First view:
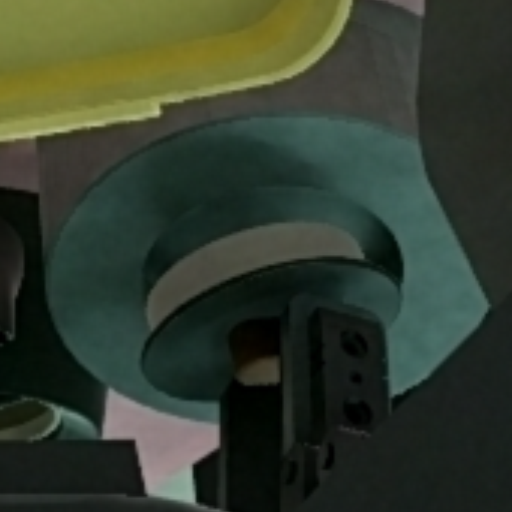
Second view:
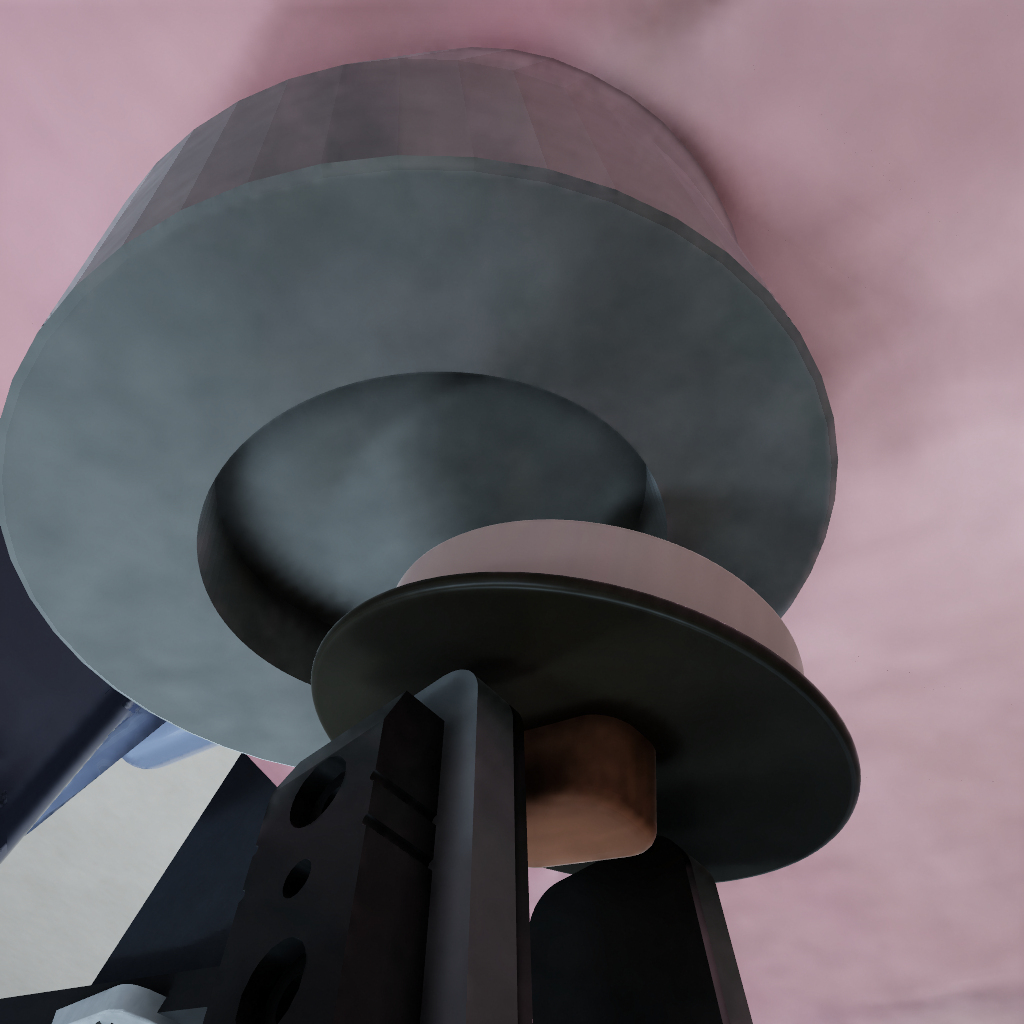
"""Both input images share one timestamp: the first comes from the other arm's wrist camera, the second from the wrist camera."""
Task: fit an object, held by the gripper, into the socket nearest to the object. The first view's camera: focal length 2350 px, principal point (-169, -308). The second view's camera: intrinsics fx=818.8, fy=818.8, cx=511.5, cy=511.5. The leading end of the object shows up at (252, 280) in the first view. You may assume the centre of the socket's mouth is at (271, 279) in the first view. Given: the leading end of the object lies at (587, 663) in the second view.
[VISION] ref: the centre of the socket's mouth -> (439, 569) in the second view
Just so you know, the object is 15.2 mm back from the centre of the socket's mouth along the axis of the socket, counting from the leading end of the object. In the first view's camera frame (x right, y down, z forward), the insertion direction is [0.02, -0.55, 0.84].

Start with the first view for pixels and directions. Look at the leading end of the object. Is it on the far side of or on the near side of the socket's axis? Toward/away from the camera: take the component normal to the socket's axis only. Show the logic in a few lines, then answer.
The first view: leading end at (252, 280), socket at (271, 279)
The second view: leading end at (587, 663), socket at (439, 569)
Let g be the gap along the axis, d the offset away from the first view's camera, and s the offset to the right in the first view
s ≈ -4.3 mm
In the first view it looks -0.3 mm out along the axis: 0.74 g + 0.67 d = -0.3
In the second view it looks 17.5 mm across the axis (right is positive): -0.94 d - 0.35 s = 17.5
Solving: g = 15.0 mm, d = -17.0 mm
Answer: Near side

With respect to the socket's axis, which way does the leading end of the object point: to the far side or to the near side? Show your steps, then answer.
If it were straight, the object would be seen about 48° from end-on
It's seen about 64° from end-on
Its rear end leans 64 - 48 = 16° to the far side, so its leading end points to the near side
Answer: Near side

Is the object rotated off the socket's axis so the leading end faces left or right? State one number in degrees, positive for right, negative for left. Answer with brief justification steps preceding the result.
Leading end at (252, 280)
10 mm back along its center line: (267, 320)
If it were straight, that would be at (258, 314)
The difference has a component of 7.6 px right
At about 4.55 px/mm, that's 7.6 / 4.55 = 1.7 mm
Its rear end leans asin(1.7 / 10) = 10° that way, so its leading end points left
Answer: -10

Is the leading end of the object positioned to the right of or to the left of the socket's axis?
Left
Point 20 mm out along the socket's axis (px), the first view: (283, 346)
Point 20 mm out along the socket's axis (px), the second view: (444, 695)
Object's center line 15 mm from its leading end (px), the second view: (564, 774)
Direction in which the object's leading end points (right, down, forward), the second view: [0.23, -0.69, 0.69]
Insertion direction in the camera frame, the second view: [-0.09, -0.66, 0.74]
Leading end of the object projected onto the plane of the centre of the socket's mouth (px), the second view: (569, 574)
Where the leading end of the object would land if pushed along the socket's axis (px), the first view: (244, 230)
